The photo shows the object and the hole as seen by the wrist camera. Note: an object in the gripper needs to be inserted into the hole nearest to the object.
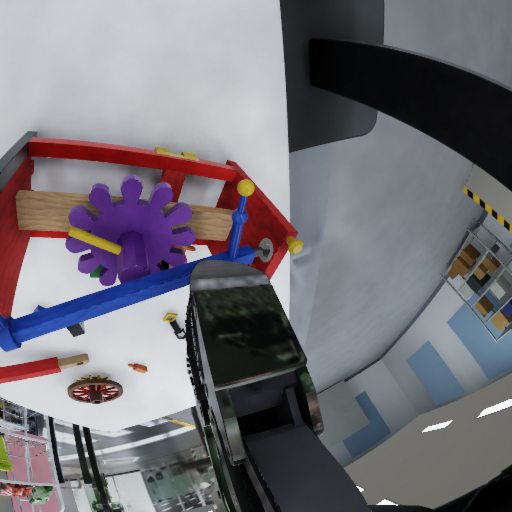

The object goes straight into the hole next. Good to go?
Not yet. Tilt the object's rear end 17° toward the top of the picture, pivoting on its leading end. Then push it straight in.
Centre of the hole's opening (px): (265, 250)
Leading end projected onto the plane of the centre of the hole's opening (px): (266, 250)
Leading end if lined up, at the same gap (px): (260, 249)
